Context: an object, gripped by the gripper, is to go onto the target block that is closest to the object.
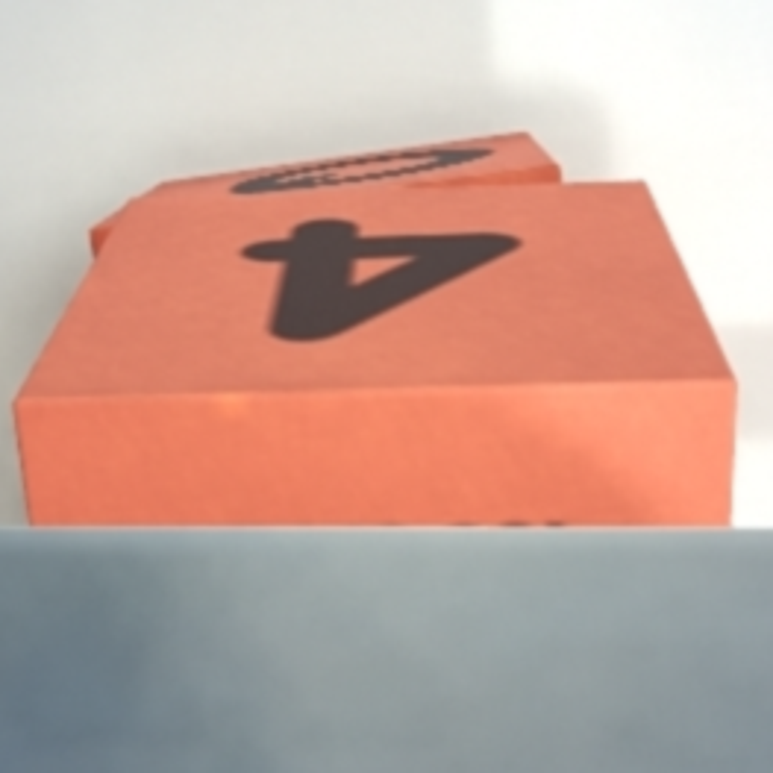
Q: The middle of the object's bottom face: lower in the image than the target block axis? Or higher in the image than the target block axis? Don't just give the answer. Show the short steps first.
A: Leading end at (394, 424), target block at (354, 425)
Gap along the axis ≈ 8.4 mm
Pushed straight on, it lands at (395, 405)
Its miss has a component of 20.3 px up in the image
Scale that way ≈ 9.17 px/mm
Offset = 20.3 / 9.17 = 2.2 mm
Answer: higher
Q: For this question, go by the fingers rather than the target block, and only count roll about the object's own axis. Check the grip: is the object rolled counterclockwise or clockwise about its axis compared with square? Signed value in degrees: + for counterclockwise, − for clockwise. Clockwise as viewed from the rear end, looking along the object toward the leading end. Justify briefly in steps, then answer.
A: Across its leading end, its midline runs from (151, 431) to (640, 417)
Square in the fingers, that would run from (151, 424) to (640, 424)
So it's rolled about 2° counterclockwise
Answer: 2
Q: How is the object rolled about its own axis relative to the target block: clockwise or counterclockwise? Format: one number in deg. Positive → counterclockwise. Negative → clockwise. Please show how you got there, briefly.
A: Across its leading end, its midline runs from (151, 431) to (640, 417)
Matched to the target block, that would run from (155, 454) to (640, 393)
So it's rolled about 6° clockwise
Answer: -6
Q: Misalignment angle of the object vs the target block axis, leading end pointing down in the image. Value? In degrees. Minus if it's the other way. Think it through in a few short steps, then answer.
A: Leading end at (394, 424)
20 mm back along its center line: (391, 515)
If it were straight, that would be at (391, 478)
The difference has a component of 38.0 px down in the image
At about 10.75 px/mm, that's 38.0 / 10.75 = 3.5 mm
Its rear end leans asin(3.5 / 20) = 10° that way, so its leading end points up in the image
Answer: -10
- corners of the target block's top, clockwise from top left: (83, 227), (560, 158), (614, 615), (165, 671)
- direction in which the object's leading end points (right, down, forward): [0.04, -0.39, 0.92]
